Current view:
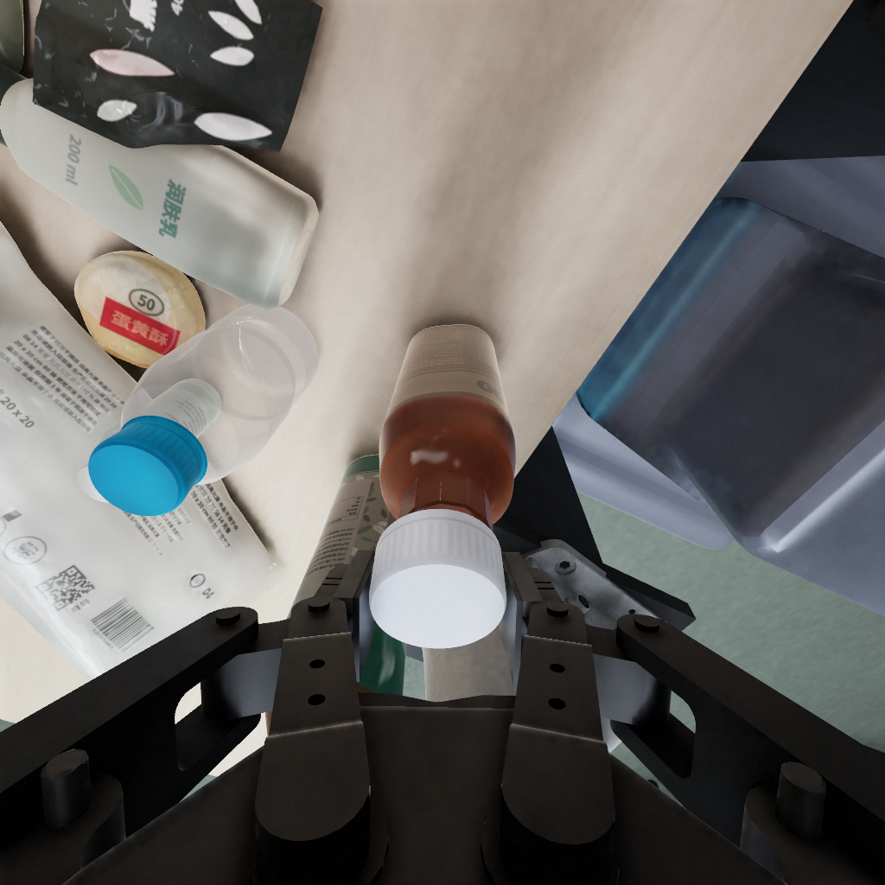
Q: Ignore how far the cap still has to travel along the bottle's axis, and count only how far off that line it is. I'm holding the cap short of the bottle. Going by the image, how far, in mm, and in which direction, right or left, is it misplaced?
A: 2 mm, left

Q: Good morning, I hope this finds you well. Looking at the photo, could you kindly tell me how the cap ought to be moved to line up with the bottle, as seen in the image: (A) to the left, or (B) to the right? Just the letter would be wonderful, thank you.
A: B

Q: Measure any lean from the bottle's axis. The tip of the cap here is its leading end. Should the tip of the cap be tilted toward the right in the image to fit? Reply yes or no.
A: yes

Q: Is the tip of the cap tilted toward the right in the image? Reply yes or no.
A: no

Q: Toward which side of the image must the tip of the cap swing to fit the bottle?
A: Right

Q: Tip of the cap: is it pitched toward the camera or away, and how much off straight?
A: Toward, 4.4°

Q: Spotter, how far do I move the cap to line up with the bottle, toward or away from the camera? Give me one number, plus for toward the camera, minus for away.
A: -4 mm

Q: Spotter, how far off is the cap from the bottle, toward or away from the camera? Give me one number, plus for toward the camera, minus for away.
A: +4 mm

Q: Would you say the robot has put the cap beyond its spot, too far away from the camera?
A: No
